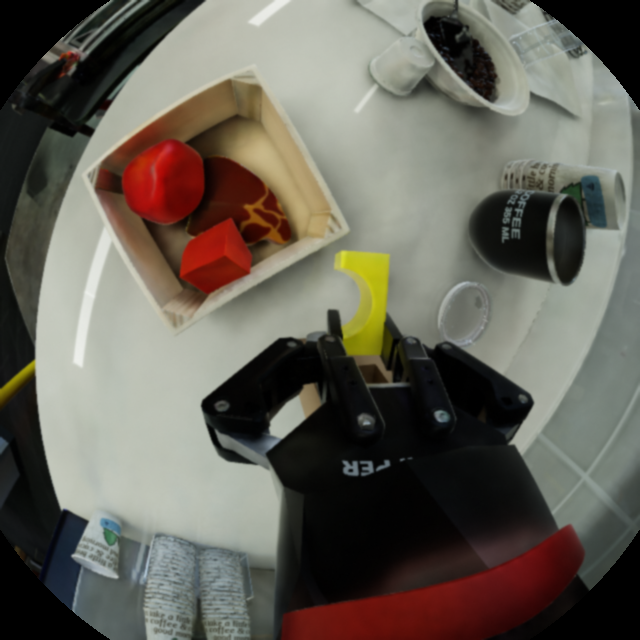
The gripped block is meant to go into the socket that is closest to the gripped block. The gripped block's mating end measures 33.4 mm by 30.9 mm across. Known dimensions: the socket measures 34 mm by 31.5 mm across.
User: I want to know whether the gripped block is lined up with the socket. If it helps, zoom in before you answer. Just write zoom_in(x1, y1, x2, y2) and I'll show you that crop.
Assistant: zoom_in(290, 230, 540, 480)
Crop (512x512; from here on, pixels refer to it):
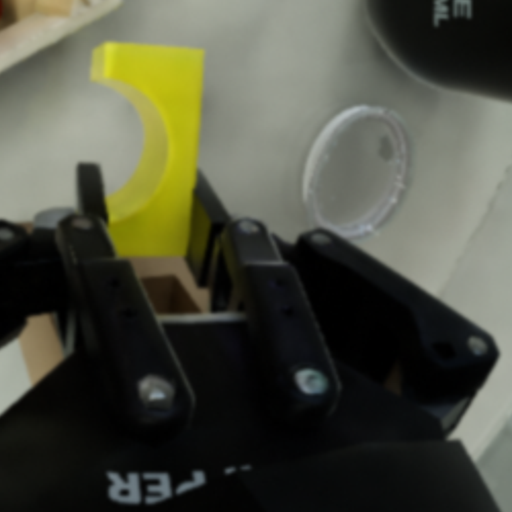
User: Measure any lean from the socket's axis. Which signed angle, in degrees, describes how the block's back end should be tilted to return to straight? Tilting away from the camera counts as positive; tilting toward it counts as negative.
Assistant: -10°
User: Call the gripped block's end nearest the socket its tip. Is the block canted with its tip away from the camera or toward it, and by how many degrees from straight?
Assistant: Tip toward the camera, 10°
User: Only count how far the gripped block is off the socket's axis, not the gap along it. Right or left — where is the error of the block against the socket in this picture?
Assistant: Left
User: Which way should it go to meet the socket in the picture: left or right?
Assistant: Right
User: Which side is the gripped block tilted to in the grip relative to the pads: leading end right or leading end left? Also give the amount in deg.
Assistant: 0°
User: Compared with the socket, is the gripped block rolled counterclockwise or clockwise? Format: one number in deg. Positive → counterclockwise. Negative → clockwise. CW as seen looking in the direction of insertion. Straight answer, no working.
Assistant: -11
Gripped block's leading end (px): (135, 243)
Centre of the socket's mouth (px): (153, 301)
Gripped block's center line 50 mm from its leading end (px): (146, 86)
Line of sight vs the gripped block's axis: 75°
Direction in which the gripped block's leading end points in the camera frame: [-0.05, 0.99, 0.15]
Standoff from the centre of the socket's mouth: 22 mm
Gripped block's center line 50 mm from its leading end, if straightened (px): (149, 87)
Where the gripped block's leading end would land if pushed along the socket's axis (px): (128, 302)
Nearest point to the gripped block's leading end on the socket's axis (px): (161, 243)
